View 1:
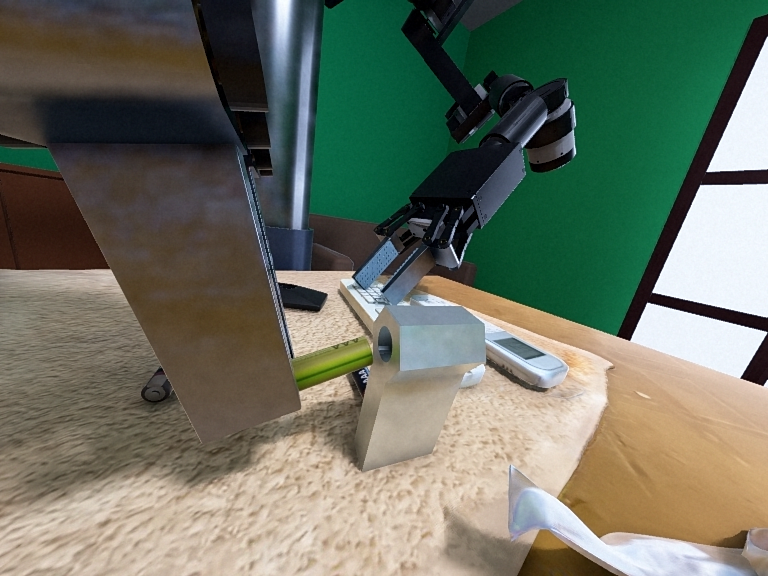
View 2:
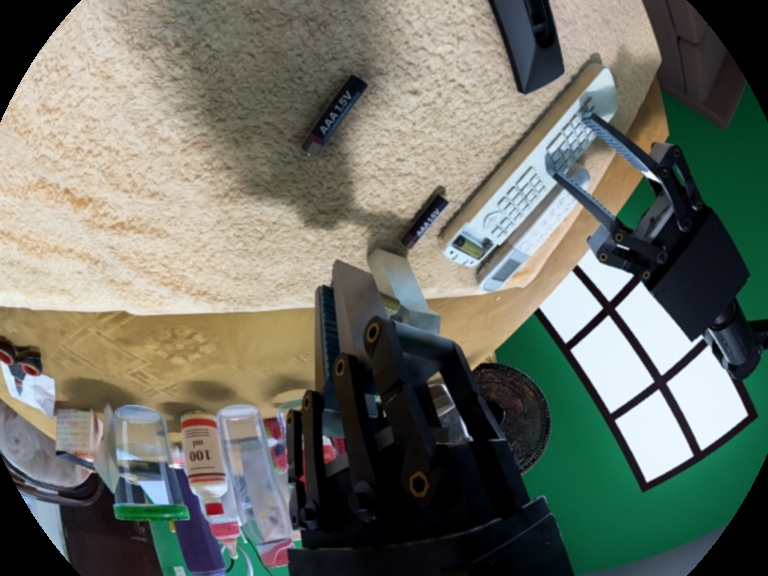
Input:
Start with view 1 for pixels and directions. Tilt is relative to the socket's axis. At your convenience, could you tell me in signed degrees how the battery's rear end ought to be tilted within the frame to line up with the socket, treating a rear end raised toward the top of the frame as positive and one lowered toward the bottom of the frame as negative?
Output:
+15°
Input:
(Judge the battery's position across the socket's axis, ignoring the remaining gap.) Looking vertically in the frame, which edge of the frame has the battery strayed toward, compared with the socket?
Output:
The bottom edge
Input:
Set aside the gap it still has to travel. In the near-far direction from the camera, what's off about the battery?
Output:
It's too far from the camera.
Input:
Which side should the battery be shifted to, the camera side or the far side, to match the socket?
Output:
The camera side, 8.3 mm.
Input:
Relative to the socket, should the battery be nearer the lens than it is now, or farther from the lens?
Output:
Nearer
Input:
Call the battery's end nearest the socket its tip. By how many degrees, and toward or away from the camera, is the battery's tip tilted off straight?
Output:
8 degrees, toward the camera.
